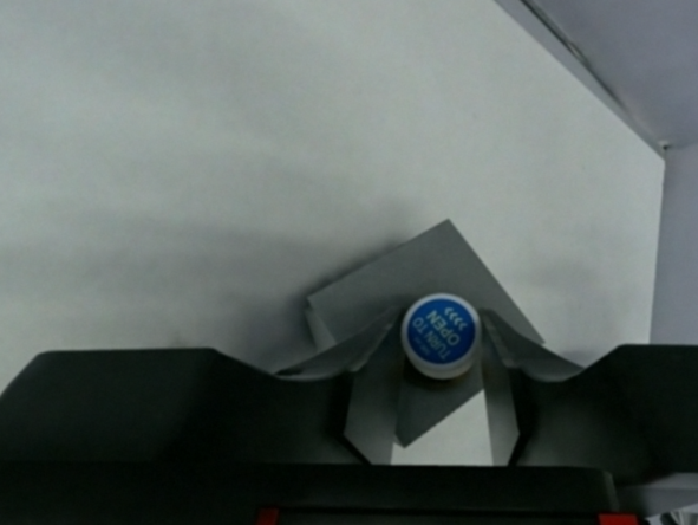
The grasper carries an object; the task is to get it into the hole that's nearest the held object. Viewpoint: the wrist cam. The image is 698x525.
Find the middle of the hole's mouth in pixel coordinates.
[433, 346]
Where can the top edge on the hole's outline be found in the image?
[433, 311]
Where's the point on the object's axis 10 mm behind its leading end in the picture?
[441, 334]
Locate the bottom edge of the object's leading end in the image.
[443, 379]
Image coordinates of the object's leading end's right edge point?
[480, 340]
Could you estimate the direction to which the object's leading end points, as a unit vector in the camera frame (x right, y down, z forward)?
[0.07, 0.33, 0.94]
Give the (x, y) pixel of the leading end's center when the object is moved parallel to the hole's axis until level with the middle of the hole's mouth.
[436, 351]
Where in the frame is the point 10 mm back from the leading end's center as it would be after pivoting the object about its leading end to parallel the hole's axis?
[446, 335]
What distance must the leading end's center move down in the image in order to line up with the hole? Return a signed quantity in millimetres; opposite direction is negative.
-2.3
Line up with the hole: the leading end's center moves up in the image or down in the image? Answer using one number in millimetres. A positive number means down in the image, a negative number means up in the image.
-2.3
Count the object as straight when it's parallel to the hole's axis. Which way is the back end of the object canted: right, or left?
It's canted left.
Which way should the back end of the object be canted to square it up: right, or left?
It should be canted right.
